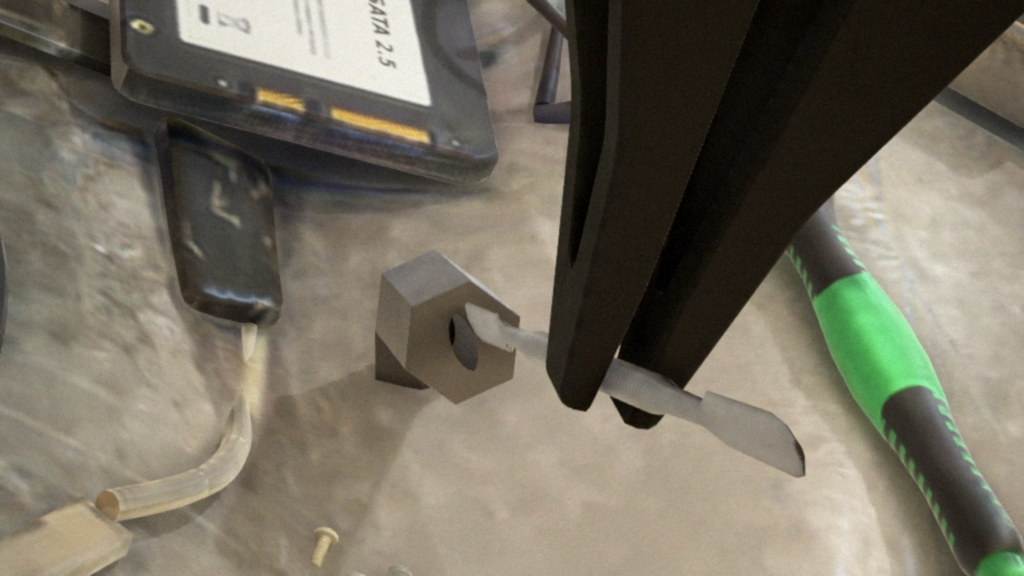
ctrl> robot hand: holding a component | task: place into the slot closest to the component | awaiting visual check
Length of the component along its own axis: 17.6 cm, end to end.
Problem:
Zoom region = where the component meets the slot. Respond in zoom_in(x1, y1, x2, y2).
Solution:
zoom_in(360, 260, 520, 420)
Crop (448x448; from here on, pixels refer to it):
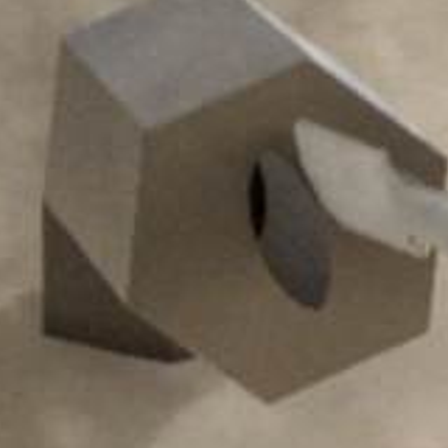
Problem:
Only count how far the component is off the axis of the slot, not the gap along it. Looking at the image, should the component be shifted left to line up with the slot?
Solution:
Yes
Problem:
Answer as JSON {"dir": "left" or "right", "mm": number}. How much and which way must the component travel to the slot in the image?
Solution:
{"dir": "left", "mm": 1}
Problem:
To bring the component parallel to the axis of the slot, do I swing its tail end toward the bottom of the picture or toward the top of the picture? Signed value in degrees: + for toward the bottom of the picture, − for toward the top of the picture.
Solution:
4
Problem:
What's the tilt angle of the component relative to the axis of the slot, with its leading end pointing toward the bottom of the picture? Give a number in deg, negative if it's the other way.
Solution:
4
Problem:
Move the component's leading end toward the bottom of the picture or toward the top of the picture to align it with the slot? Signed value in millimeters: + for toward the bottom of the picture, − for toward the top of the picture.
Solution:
3
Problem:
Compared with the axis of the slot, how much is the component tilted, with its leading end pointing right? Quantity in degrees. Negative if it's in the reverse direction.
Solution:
-1
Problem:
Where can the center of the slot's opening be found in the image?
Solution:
(289, 232)
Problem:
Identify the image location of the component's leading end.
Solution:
(308, 166)
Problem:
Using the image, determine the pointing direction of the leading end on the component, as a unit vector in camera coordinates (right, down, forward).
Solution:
[-0.18, -0.05, 0.98]
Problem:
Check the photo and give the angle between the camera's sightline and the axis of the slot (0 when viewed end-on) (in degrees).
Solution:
12°
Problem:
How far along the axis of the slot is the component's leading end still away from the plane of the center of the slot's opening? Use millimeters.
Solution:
Unclear when looking along the axis: roughly 0 to 27 mm. A side view would settle it.
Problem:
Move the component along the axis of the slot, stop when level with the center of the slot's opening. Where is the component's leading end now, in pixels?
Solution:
(308, 166)
